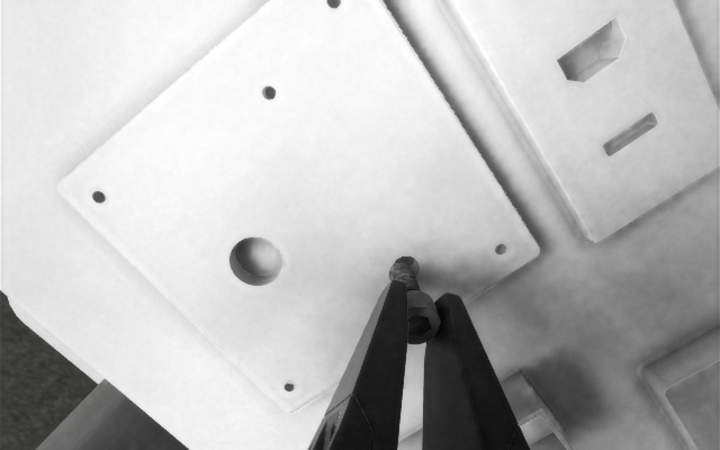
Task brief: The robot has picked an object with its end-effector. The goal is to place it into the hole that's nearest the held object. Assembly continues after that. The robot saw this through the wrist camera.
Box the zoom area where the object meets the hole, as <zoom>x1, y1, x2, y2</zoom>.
<zoom>330, 240, 450, 360</zoom>
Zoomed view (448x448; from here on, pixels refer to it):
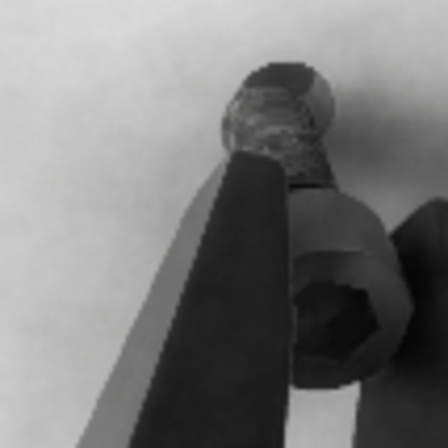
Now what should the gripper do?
Swing the object's rear end 5° toward the viewer, pivoting on its leading end. Shift the object 2.0 mm to the right. Then guide it straight in.
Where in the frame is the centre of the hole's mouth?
[284, 108]
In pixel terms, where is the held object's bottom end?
[265, 122]
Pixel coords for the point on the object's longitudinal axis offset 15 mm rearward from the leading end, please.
[294, 218]
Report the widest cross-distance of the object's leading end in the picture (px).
92
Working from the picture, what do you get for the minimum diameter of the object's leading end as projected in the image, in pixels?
79
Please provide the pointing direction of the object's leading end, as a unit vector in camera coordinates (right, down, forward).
[-0.07, -0.40, 0.91]
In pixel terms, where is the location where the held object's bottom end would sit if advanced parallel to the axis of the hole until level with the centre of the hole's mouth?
[262, 114]
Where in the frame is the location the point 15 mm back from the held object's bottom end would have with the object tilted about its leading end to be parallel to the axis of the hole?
[289, 204]
